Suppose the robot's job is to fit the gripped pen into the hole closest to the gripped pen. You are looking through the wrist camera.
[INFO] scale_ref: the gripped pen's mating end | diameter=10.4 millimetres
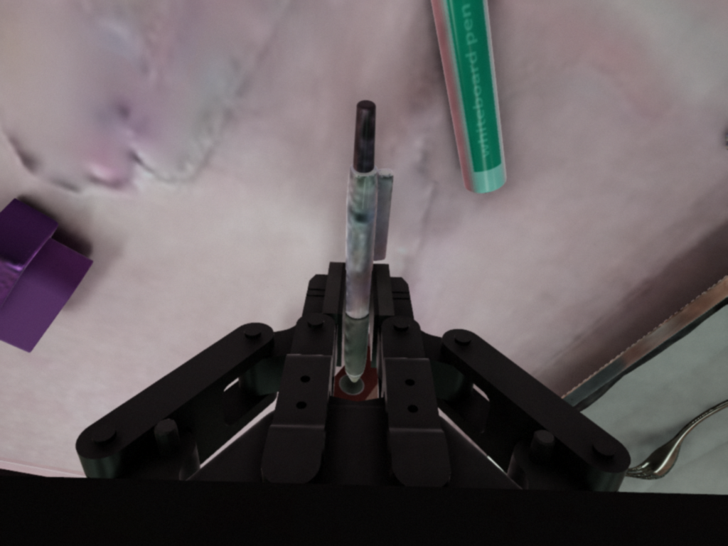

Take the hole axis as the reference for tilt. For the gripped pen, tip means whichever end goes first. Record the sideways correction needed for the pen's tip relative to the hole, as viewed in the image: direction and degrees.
Left, 7.5°
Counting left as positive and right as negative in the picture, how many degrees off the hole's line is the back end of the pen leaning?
7.5°
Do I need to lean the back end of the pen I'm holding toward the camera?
No.
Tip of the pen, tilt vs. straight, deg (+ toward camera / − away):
-8.5°
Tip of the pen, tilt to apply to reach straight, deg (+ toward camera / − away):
8.5°
